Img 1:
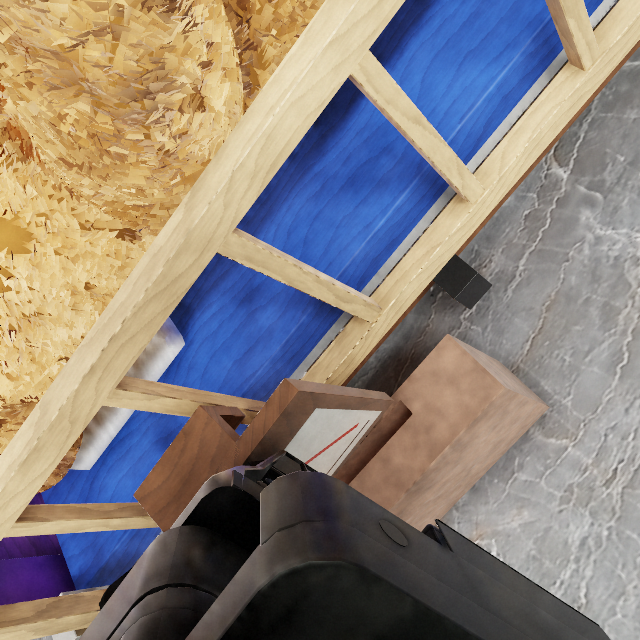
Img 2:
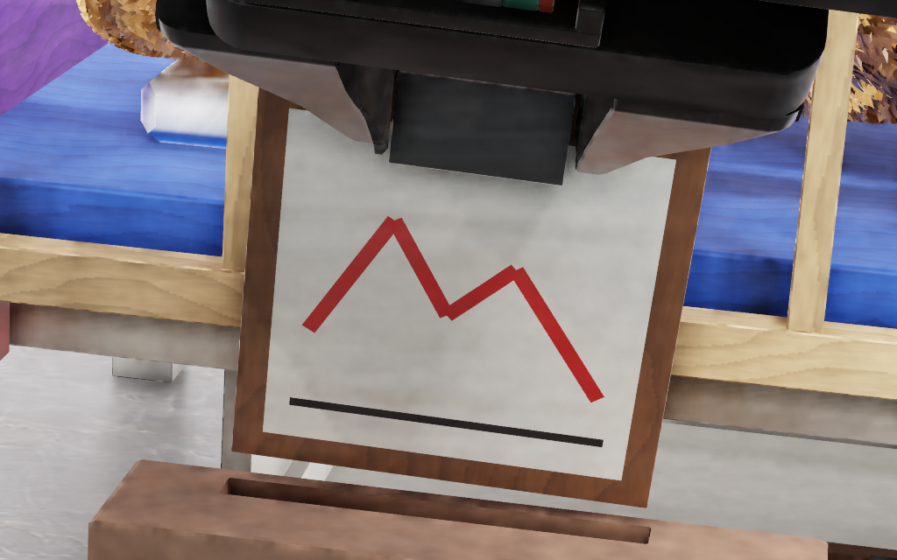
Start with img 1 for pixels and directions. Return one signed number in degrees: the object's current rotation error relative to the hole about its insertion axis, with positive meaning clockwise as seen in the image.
-5

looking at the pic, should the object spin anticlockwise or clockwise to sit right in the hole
clockwise

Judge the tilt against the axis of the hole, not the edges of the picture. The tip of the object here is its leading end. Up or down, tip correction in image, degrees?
Down 5°

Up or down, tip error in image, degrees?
Up 5°

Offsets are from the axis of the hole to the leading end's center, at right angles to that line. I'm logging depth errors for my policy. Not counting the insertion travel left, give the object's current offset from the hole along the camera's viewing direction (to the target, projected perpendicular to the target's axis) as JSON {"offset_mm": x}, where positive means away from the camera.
{"offset_mm": 1.9}

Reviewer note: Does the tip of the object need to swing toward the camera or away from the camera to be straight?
The tip needs to swing 12° toward the camera.

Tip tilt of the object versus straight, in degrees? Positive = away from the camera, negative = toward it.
+12°

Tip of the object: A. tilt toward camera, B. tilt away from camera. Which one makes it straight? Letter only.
A

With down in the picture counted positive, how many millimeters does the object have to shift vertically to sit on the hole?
2.1 mm
